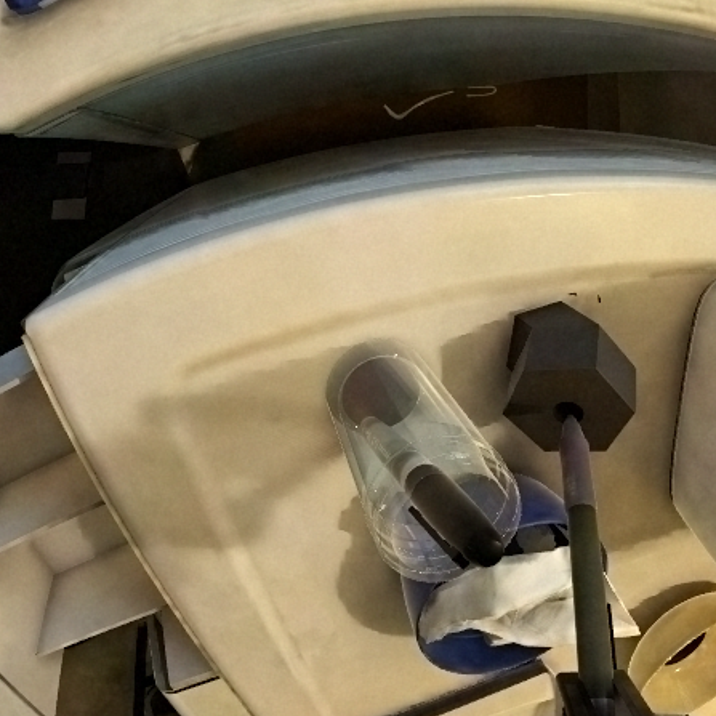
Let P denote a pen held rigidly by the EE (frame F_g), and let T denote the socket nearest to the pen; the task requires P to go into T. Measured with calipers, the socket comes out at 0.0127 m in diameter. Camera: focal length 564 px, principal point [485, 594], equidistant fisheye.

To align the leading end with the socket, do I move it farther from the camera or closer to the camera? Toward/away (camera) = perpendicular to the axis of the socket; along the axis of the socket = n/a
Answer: Farther
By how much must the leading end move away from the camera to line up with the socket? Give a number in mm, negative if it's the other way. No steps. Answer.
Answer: 4
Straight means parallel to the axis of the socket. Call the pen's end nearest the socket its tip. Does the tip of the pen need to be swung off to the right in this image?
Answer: Yes.
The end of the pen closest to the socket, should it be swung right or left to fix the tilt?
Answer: It should be swung right.
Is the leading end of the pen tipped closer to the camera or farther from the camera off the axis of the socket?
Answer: Farther
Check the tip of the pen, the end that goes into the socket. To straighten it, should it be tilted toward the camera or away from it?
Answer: Toward the camera
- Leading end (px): [569, 416]
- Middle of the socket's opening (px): [568, 413]
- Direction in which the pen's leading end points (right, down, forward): [0.01, -0.87, 0.49]
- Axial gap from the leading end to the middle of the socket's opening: 6 mm
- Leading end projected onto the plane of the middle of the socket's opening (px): [571, 406]
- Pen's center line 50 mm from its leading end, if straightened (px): [556, 520]
